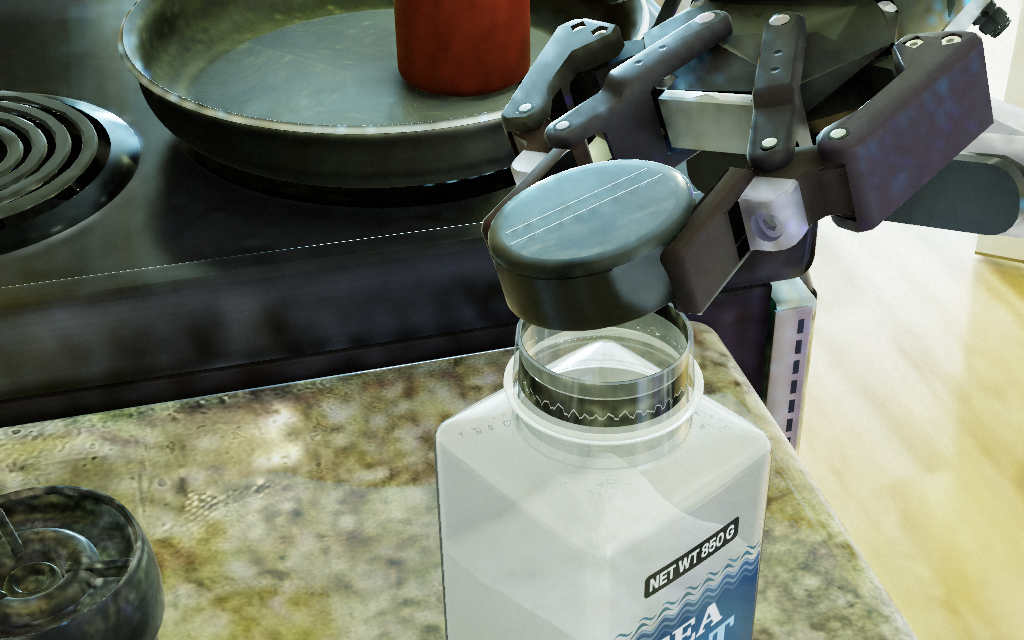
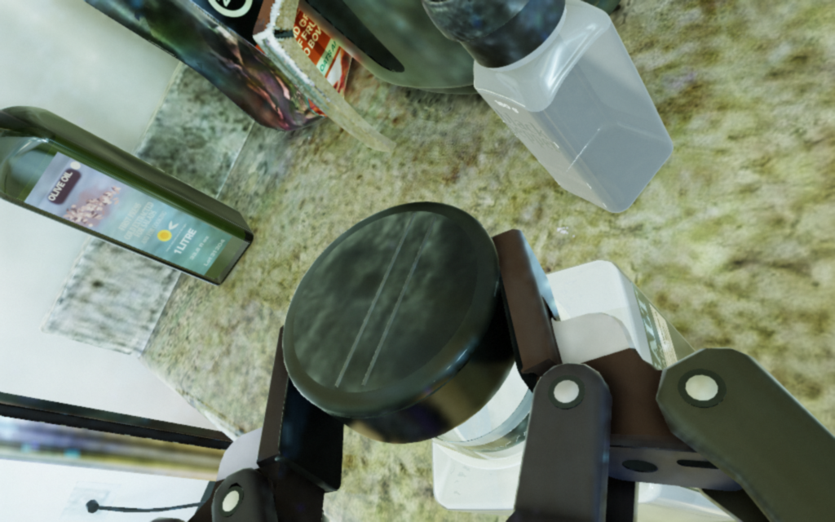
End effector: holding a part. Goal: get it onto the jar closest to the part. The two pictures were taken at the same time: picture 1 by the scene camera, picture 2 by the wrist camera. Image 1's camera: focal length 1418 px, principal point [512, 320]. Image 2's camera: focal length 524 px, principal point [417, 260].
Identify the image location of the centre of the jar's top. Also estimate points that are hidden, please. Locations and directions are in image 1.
[604, 332]
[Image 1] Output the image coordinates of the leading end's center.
[605, 272]
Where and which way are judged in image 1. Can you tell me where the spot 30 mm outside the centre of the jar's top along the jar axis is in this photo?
[606, 237]
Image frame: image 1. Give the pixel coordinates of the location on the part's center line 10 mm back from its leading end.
[596, 240]
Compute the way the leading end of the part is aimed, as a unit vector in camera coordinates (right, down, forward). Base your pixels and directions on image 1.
[0.26, 0.81, 0.52]
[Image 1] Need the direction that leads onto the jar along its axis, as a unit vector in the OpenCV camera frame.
[0.02, 0.83, 0.56]
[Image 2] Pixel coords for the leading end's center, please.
[418, 334]
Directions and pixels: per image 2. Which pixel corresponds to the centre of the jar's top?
[460, 354]
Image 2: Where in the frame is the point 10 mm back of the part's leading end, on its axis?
[399, 313]
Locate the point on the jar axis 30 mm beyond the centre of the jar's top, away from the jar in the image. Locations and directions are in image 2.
[389, 321]
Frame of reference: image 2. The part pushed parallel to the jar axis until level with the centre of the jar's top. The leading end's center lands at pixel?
[461, 354]
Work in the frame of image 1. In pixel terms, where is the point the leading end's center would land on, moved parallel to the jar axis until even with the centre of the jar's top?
[603, 332]
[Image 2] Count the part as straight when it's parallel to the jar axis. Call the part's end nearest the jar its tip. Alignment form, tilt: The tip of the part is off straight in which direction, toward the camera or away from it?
The tip is off straight by 3.6° away from the camera.
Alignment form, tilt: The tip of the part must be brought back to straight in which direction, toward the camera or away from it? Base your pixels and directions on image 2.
The tip must be brought back 3.6° toward the camera.
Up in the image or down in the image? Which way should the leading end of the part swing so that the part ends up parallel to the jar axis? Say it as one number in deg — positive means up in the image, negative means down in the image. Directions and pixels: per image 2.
13.7
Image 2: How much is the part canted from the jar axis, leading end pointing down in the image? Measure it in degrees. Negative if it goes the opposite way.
13.7
